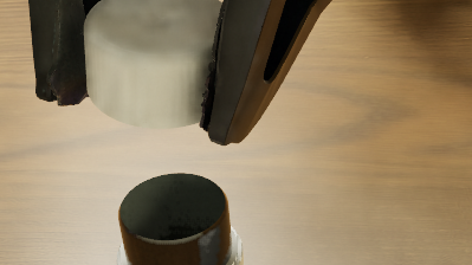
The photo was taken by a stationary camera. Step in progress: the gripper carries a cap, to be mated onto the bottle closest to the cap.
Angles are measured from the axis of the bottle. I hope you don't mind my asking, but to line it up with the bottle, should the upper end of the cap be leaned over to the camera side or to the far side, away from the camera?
Far side
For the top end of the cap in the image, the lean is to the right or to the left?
right
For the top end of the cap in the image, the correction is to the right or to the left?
left
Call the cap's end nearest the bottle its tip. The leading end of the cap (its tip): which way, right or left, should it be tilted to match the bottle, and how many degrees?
Right, 6°
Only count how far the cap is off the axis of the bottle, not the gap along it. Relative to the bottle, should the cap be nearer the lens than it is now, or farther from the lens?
Nearer
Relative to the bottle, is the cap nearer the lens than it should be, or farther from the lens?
Farther
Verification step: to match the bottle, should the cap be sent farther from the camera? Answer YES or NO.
NO
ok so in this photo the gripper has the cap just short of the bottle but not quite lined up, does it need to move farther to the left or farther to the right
farther to the left
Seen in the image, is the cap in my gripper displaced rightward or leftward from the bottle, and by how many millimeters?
Rightward, 1.3 mm
